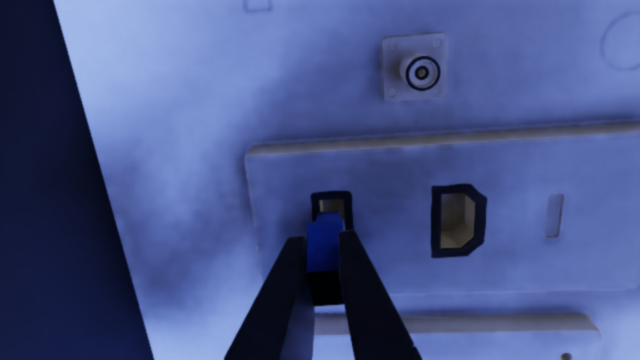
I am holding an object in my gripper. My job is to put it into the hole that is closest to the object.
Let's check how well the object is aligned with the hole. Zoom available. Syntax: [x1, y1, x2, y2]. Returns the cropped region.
[270, 160, 430, 320]
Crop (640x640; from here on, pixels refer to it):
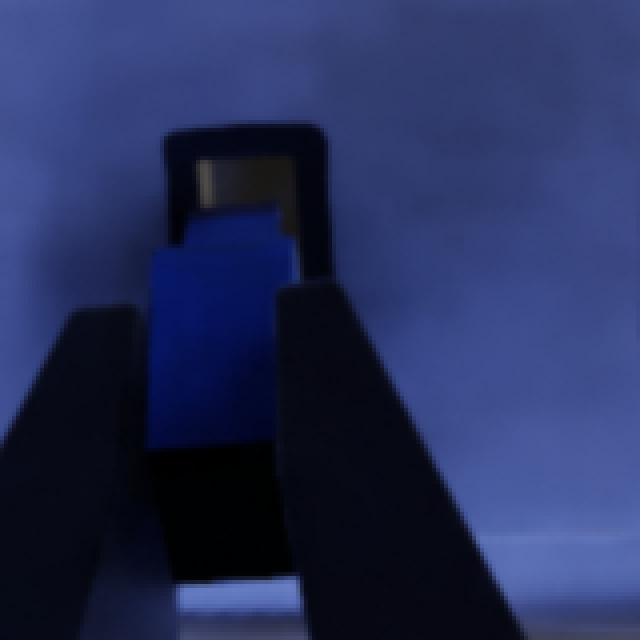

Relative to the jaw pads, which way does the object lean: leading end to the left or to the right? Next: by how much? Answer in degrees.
0 degrees

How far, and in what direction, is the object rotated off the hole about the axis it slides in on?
3 degrees counterclockwise

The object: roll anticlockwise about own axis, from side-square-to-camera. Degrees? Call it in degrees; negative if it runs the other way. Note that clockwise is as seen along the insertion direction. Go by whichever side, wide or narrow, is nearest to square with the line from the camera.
12

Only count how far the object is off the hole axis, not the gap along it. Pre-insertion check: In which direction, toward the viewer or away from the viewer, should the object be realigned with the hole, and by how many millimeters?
Toward the viewer, 1.9 mm

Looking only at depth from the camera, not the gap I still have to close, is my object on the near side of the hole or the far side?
It's on the far side.

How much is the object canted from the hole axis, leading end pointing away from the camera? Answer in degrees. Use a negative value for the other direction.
1

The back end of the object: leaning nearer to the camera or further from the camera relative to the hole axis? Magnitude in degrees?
1 degree nearer

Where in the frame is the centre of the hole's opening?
[254, 273]

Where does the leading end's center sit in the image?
[250, 316]

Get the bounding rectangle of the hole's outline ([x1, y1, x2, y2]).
[194, 154, 310, 386]

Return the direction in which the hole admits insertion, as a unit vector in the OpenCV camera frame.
[0.07, -0.35, 0.93]

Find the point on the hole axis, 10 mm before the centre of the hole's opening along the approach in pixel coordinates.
[247, 338]

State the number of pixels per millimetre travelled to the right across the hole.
13.1

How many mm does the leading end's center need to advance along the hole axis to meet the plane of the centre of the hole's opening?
3.2 mm

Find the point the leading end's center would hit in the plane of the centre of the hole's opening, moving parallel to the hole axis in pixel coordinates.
[252, 296]
